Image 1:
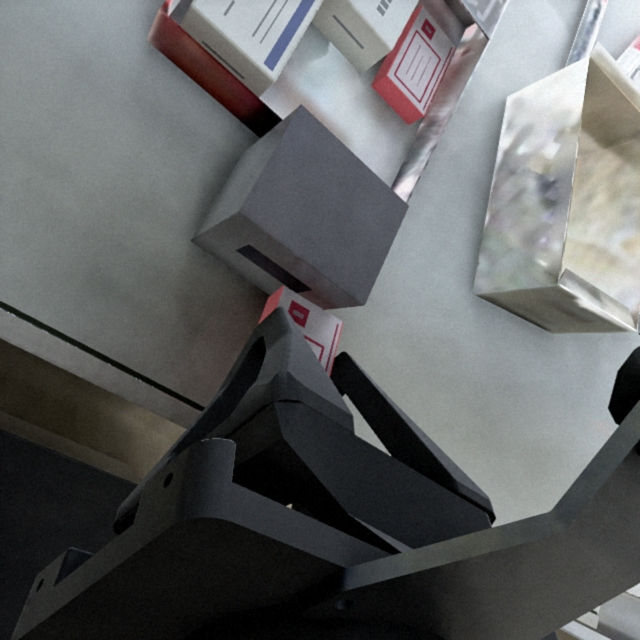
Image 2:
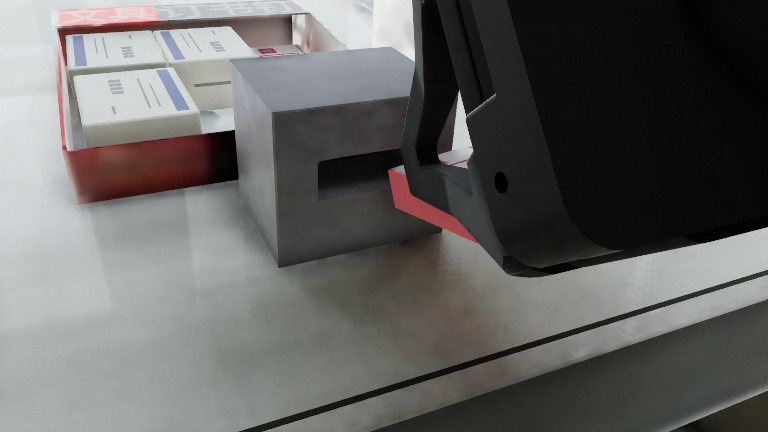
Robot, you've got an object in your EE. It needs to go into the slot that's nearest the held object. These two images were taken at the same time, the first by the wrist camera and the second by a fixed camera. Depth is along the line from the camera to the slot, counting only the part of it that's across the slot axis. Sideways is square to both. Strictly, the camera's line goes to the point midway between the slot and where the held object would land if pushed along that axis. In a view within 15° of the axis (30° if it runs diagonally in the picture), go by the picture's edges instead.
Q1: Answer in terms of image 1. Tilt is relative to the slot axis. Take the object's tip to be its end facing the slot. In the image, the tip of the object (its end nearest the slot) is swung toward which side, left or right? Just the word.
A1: left
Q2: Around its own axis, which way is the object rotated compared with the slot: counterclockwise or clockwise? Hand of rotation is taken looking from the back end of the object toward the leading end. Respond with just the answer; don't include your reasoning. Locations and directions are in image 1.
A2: counterclockwise
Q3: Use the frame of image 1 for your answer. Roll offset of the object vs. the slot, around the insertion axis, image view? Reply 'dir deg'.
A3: ccw 7
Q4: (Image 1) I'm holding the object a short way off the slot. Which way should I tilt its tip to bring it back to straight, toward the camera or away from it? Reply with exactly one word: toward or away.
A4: toward
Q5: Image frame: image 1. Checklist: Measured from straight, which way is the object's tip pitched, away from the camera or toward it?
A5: The tip is pitched 17° away from the camera.
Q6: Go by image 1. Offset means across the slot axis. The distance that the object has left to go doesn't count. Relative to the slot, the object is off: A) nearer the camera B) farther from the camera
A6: B
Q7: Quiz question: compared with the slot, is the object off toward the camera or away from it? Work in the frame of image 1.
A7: Away from it
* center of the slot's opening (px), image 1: (274, 270)
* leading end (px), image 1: (306, 309)
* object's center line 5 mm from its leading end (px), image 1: (303, 319)
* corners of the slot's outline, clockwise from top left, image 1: (235, 250), (249, 244), (313, 290), (296, 293)
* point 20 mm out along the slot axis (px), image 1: (251, 314)
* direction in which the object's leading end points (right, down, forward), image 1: [0.23, -0.80, 0.55]
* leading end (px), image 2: (434, 175)
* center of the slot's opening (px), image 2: (366, 173)
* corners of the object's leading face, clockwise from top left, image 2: (387, 169), (472, 144), (477, 180), (394, 207)
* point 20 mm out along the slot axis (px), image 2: (395, 204)
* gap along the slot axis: 5.2 mm
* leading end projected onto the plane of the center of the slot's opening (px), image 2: (426, 168)
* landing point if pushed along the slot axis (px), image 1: (311, 298)
